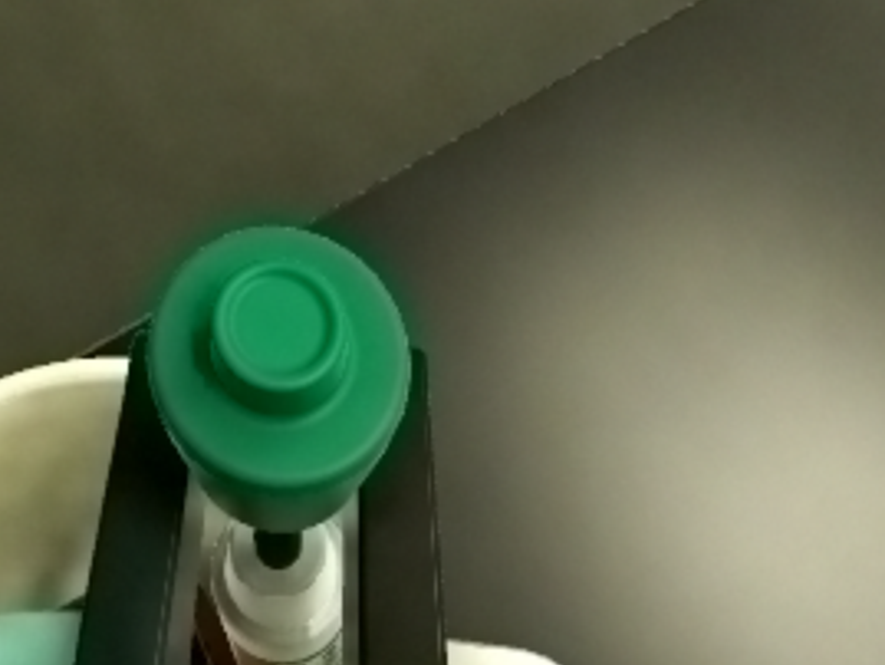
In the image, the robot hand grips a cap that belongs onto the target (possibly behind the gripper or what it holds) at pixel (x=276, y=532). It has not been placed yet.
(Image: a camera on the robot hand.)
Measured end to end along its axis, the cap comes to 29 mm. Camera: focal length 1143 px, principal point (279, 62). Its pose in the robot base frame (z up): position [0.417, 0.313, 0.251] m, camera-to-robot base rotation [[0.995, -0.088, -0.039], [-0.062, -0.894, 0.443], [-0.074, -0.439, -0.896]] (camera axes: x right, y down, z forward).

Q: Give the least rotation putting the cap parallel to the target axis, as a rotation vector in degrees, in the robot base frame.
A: [7, -5, 0]
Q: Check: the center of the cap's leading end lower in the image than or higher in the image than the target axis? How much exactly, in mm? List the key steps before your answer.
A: Leading end at (276, 432), target at (276, 532)
Gap along the axis ≈ 26.6 mm
Pushed straight on, it lands at (295, 469)
Its miss has a component of 63.4 px up in the image
Scale that way ≈ 10.03 px/mm
Offset = 63.4 / 10.03 = 6.3 mm
Answer: higher, 6.3 mm
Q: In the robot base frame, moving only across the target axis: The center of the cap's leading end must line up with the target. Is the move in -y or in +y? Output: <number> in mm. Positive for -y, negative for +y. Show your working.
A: Move right ≈ -2.0 mm, along [1.00, -0.06, 0.00]
Move down in the image ≈ 6.3 mm, along [-0.06, -1.00, 0.00]
y: -2.0 × -0.06 + 6.3 × -1.0 = -6.2 mm
Answer: +6.2
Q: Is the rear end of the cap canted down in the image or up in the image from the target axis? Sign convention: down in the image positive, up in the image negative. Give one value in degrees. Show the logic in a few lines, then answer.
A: Leading end at (276, 432)
20 mm back along its center line: (277, 354)
If it were straight, that would be at (254, 390)
The difference has a component of 36.3 px up in the image
At about 14.22 px/mm, that's 36.3 / 14.22 = 2.6 mm
Its rear end leans asin(2.6 / 20) = 7° that way, so its leading end points down in the image
Answer: -7
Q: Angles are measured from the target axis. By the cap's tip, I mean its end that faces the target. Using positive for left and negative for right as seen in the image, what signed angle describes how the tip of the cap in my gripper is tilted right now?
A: 5°
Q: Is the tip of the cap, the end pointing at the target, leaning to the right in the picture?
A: No
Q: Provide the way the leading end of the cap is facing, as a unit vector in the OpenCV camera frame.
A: [-0.01, 0.55, 0.83]
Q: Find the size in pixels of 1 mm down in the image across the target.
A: 10.3
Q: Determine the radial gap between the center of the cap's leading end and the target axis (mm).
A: 6.6 mm
